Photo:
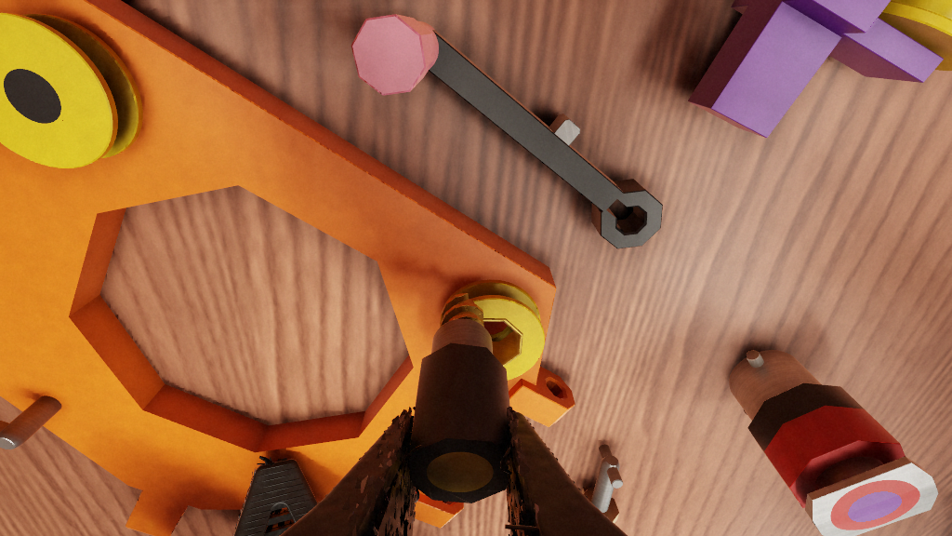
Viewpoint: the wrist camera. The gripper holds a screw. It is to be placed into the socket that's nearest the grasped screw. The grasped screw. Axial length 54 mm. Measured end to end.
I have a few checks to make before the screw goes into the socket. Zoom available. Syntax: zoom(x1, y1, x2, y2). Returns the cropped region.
zoom(330, 180, 580, 430)
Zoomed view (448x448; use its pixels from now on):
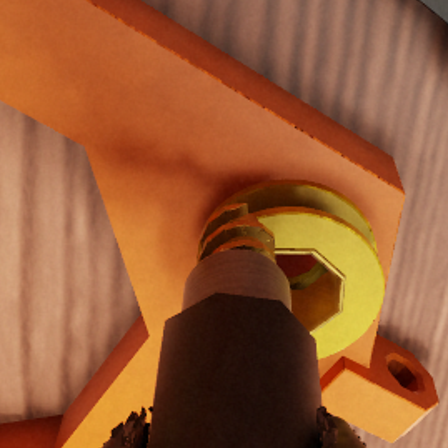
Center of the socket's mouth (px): (289, 294)
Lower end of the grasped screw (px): (238, 229)
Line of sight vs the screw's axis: 37°
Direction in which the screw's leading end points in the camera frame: [-0.01, -0.52, 0.85]
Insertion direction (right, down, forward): [-0.01, -0.48, 0.88]

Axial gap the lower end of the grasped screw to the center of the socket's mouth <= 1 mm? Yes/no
Yes
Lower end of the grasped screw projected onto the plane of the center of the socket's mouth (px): (238, 227)

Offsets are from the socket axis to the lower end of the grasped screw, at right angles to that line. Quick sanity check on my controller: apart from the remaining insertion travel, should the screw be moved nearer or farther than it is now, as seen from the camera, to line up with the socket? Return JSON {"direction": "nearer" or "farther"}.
{"direction": "farther"}

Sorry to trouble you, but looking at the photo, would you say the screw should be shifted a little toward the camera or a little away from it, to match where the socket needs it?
away

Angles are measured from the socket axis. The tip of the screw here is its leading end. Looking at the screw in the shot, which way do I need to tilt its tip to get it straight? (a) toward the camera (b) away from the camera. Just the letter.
b

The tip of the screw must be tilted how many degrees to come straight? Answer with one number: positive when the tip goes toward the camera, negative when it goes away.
-3°

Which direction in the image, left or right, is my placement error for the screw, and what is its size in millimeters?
Left, 8 mm

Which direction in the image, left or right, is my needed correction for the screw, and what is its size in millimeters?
Right, 8 mm
